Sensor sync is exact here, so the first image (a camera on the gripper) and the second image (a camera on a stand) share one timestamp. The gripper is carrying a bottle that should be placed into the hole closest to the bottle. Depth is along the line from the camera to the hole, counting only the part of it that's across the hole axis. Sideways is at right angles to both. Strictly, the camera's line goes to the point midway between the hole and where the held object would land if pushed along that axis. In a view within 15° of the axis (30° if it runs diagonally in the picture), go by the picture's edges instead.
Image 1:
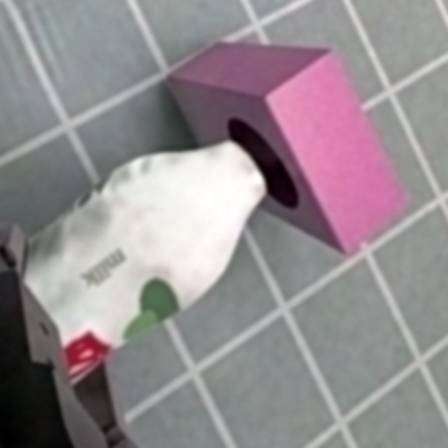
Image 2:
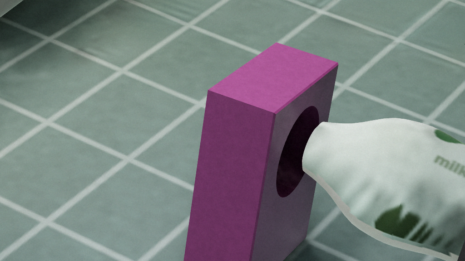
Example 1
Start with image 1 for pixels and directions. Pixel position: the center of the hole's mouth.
(261, 163)

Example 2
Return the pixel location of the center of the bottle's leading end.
(248, 165)

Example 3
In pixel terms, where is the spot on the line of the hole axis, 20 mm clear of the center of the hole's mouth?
(206, 204)

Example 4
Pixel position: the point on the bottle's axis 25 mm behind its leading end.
(173, 220)

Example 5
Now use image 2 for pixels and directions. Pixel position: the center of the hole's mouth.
(298, 151)

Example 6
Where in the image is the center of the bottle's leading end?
(312, 145)

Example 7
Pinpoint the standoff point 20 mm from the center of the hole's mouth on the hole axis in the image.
(354, 171)

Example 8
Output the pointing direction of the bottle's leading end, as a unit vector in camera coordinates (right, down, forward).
[-0.88, -0.36, 0.31]

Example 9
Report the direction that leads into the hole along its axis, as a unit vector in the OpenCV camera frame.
[-0.88, -0.31, 0.35]

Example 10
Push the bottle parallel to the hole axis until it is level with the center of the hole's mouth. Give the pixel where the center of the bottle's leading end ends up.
(294, 139)

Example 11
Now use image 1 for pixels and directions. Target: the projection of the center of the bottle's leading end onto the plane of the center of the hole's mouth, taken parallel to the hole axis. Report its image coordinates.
(265, 153)

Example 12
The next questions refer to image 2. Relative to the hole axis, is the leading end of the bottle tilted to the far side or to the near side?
near side

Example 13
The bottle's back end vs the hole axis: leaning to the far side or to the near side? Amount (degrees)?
3° to the far side

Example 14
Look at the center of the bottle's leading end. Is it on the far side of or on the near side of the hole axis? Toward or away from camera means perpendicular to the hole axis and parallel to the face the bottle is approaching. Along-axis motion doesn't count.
near side

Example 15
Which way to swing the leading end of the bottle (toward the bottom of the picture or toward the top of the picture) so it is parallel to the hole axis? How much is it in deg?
3° down

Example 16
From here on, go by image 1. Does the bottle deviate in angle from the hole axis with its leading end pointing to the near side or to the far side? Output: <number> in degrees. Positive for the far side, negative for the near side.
-4
